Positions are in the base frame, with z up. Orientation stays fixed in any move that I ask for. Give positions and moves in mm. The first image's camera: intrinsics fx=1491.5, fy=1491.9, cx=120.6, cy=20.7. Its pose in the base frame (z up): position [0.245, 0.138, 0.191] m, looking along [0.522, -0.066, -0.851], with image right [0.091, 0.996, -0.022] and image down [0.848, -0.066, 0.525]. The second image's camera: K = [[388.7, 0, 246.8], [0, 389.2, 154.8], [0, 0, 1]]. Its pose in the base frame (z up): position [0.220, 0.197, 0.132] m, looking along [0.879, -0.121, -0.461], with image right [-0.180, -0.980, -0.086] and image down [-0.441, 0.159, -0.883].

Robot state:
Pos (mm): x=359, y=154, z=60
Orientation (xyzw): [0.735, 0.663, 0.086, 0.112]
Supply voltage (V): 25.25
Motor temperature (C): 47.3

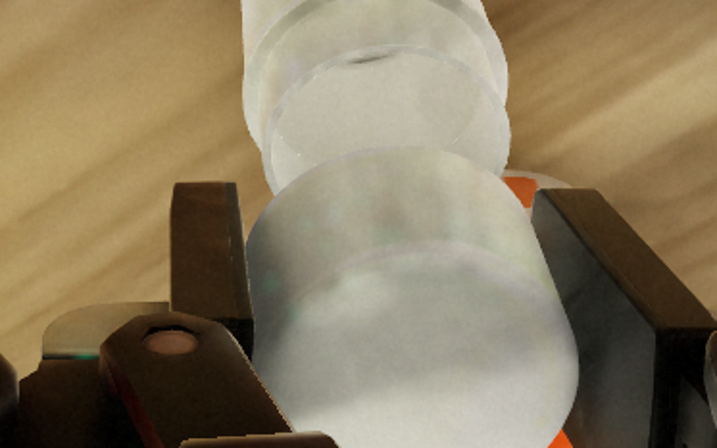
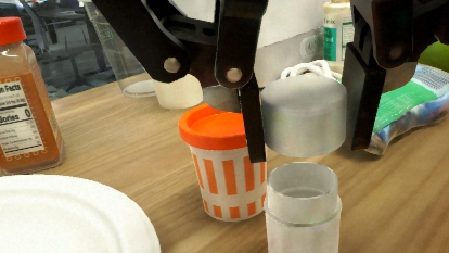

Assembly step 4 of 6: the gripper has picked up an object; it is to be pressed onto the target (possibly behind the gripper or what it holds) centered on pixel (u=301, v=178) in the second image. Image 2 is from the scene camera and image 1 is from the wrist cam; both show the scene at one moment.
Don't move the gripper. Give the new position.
x=359, y=154, z=60
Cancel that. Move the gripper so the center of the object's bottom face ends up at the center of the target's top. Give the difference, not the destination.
x=-3, y=2, z=-18
